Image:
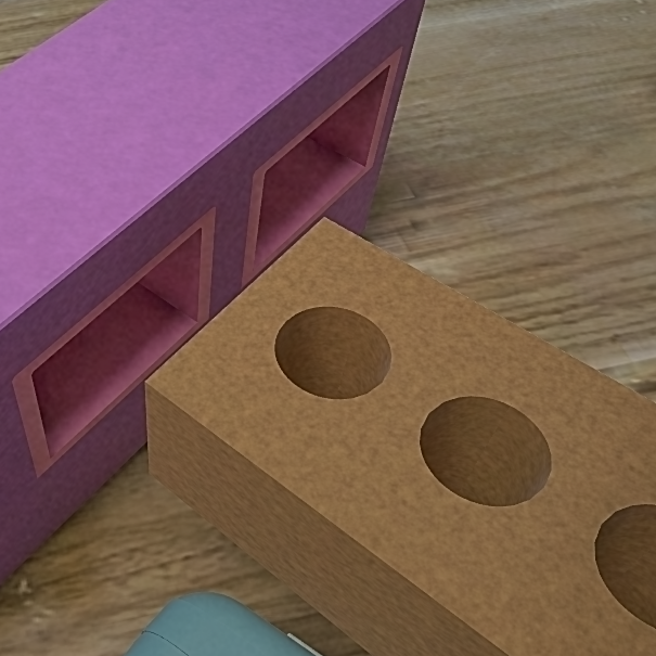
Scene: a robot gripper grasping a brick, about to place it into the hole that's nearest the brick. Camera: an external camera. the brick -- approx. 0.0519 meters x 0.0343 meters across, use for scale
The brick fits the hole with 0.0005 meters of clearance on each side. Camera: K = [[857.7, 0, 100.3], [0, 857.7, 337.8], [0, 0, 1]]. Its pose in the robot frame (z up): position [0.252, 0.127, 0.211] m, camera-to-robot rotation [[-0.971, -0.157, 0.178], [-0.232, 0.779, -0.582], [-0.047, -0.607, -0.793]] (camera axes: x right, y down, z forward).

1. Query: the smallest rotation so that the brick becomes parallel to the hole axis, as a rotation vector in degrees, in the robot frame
[0, 0, 1]
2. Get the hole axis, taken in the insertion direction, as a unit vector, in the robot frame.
[0.86, -0.51, 0.00]
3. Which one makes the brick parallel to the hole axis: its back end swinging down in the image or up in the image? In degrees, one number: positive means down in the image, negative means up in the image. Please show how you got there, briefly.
Leading end at (234, 346)
50 mm back along its center line: (461, 501)
If it were straight, that would be at (462, 500)
The difference has a component of 1.7 px down in the image
At about 5.79 px/mm, that's 1.7 / 5.79 = 0.3 mm
Its back end leans asin(0.3 / 50) = 0° that way
=> 0
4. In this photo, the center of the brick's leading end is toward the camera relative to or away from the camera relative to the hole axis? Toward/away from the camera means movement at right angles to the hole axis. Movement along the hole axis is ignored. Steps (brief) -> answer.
Leading end at (234, 346), hole at (124, 344)
Gap along the axis ≈ 26.3 mm
Pushed straight in, it lands at (137, 280)
Its miss has a component of 26.3 px toward the camera
Scale that way ≈ 1.98 px/mm
Offset = 26.3 / 1.98 = 13.3 mm
=> Toward
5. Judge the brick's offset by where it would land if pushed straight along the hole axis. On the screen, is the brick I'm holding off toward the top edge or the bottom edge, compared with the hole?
top
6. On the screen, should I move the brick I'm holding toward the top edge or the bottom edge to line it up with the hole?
bottom
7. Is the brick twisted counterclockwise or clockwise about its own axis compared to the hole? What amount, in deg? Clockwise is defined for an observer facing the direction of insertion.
0°
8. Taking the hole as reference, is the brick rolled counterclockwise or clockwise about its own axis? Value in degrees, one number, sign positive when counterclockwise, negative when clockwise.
0
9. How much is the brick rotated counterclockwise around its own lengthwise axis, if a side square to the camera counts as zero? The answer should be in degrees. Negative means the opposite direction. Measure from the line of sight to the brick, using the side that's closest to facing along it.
-31
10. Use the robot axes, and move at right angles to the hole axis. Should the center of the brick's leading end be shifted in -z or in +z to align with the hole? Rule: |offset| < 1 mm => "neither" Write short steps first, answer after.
Move down in the image ≈ 13.1 mm, along [0.44, 0.75, -0.50]
Move away from the camera ≈ 13.2 mm, along [-0.25, -0.43, -0.86]
z: 13.1 × -0.5 + 13.2 × -0.86 = -17.9 mm
=> -z
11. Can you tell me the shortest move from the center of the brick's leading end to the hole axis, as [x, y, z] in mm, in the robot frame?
[2.4, 4.0, -18.0]
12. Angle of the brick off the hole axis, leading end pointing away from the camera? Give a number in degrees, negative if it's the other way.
1
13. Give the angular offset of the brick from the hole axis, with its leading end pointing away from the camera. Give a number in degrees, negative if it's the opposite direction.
1
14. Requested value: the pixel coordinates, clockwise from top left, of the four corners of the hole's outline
(30, 373), (201, 226), (197, 322), (50, 458)
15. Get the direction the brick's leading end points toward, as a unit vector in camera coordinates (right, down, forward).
[-0.71, -0.53, 0.46]
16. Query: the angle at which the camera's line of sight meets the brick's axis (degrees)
70
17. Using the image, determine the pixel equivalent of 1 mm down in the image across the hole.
4.4
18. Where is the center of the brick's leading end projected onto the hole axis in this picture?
(214, 410)
